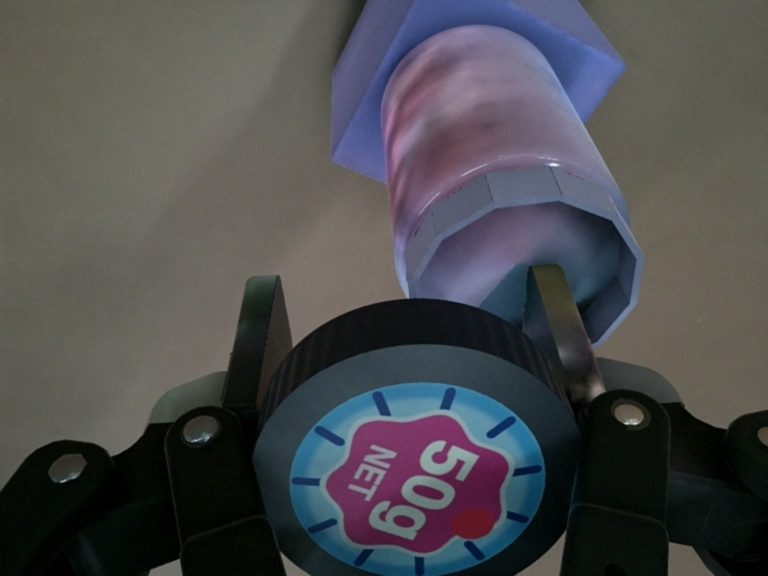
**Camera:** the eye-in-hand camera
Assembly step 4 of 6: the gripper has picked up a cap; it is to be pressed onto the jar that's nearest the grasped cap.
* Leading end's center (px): [413, 431]
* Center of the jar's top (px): [524, 294]
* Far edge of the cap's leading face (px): [442, 538]
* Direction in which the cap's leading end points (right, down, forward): [-0.02, -0.46, 0.89]
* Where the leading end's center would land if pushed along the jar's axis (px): [402, 326]
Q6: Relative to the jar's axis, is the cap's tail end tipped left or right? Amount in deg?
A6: Right, 1.1°
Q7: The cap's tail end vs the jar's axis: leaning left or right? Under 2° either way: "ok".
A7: ok
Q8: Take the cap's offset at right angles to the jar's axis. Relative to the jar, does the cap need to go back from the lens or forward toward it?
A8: Forward toward the lens, 2 mm.
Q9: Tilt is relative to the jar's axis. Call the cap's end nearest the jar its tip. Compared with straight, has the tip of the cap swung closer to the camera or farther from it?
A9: farther
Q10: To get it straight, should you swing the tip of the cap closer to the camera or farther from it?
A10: closer
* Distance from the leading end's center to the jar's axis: 2.4 cm
